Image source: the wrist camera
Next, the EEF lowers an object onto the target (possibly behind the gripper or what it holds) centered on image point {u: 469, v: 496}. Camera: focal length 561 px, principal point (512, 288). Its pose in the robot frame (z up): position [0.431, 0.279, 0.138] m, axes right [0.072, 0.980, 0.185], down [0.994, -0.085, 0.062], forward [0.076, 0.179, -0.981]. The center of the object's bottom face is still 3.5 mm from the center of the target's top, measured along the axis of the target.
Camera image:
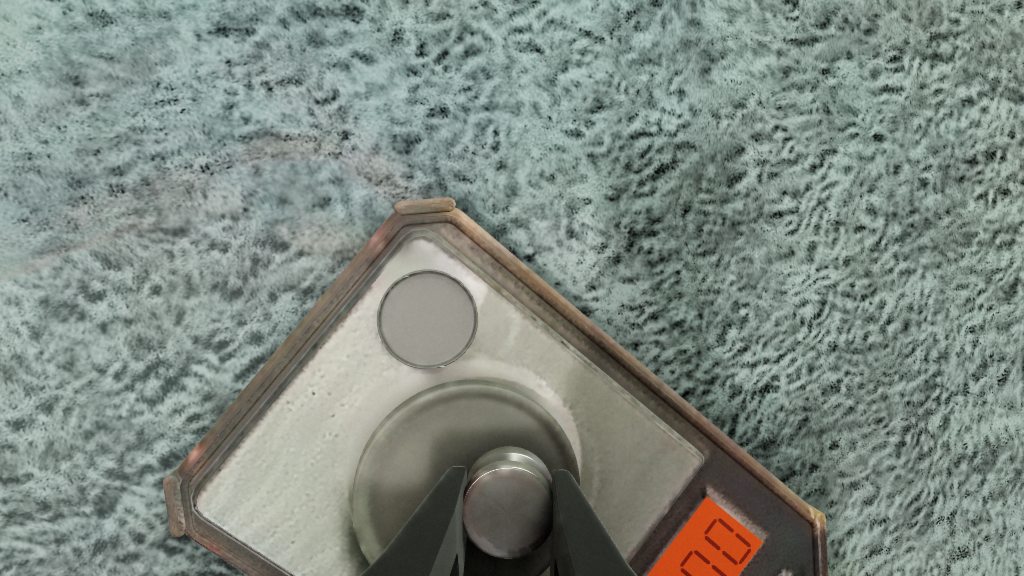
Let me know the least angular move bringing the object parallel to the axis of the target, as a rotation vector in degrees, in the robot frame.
[-12, 2, 0]
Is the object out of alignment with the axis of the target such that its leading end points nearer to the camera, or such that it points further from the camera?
Further
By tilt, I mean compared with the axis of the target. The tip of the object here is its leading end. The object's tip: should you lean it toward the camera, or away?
toward
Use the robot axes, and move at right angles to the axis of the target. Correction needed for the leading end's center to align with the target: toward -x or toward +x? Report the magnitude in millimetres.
+x, 2 mm
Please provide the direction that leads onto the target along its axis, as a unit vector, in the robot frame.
[0.00, 0.00, -1.00]
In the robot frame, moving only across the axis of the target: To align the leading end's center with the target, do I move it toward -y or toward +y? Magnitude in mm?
-y, 8 mm
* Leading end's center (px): (509, 488)
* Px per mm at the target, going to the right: 5.1
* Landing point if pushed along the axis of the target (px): (506, 481)
